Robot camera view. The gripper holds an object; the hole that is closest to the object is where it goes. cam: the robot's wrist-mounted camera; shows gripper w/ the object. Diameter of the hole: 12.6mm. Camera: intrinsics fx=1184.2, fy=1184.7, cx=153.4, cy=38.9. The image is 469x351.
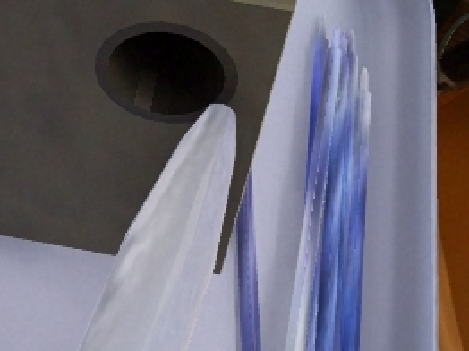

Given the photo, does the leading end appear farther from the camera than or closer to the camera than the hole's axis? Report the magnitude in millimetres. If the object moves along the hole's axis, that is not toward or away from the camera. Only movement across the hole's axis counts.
4 mm farther

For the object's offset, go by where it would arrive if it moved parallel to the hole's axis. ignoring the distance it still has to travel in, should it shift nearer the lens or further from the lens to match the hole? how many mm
nearer the lens, 4 mm

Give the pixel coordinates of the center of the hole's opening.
[166, 74]

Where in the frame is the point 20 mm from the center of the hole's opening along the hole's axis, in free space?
[139, 225]

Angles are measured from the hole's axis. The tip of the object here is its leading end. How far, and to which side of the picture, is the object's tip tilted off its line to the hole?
11° to the right

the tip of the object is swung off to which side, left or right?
right

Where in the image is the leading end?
[221, 113]

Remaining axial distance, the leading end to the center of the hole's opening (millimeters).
1 mm

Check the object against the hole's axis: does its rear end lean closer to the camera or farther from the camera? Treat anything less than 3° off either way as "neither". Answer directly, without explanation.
Farther

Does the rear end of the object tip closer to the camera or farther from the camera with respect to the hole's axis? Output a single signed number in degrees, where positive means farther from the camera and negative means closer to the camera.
7

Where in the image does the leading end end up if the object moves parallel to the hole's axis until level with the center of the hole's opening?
[222, 108]

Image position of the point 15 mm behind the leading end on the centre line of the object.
[178, 227]

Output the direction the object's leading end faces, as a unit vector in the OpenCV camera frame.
[0.32, -0.73, 0.60]

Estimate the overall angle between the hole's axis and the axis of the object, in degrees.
13
